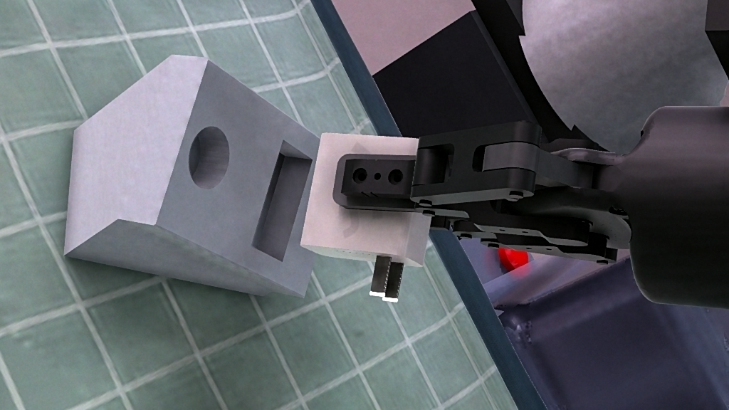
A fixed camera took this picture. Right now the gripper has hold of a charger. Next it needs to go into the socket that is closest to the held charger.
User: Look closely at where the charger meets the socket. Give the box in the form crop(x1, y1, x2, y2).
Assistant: crop(170, 60, 420, 310)
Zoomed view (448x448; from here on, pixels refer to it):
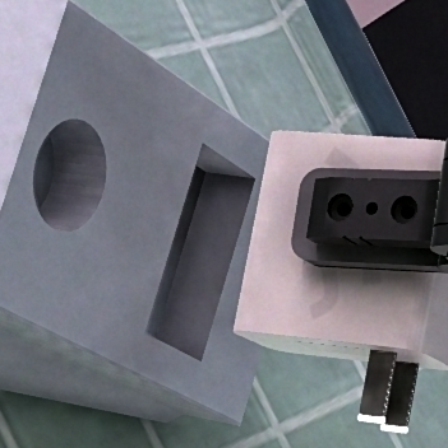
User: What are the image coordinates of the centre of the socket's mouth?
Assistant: [201, 253]
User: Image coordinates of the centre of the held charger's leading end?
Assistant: [268, 241]
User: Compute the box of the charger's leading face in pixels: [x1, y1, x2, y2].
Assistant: [228, 131, 307, 349]
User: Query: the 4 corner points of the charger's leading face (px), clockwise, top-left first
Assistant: [267, 131], [307, 157], [270, 349], [228, 330]
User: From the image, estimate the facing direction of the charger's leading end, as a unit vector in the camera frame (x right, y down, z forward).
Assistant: [-0.89, -0.08, 0.45]
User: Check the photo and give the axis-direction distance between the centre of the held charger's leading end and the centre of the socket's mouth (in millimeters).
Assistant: 24
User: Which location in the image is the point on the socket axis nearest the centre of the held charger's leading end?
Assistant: [281, 265]
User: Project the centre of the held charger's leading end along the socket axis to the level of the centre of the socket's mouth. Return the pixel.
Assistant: [188, 229]
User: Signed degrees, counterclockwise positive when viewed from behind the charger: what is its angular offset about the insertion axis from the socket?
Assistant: +4
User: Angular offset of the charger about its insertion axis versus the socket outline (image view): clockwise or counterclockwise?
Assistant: counterclockwise
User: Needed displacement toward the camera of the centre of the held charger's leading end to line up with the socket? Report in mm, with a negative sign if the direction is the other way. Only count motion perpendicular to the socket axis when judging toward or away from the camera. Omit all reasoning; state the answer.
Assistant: -7
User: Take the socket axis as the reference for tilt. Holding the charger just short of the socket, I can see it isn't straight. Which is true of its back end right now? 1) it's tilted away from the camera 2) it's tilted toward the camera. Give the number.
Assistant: 1
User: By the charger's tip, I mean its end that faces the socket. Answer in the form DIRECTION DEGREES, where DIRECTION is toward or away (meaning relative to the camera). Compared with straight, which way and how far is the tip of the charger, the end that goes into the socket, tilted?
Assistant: toward 5
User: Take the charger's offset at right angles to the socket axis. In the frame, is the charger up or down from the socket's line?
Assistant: It's up from the line in the frame.
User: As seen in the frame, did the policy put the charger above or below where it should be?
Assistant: Above
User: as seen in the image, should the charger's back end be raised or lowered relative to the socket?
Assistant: it should be lowered.
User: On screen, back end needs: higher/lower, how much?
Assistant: Lower, 3°
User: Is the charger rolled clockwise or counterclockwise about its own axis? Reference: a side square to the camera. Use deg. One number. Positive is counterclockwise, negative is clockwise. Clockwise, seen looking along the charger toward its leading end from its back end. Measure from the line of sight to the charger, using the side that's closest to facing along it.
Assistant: -12
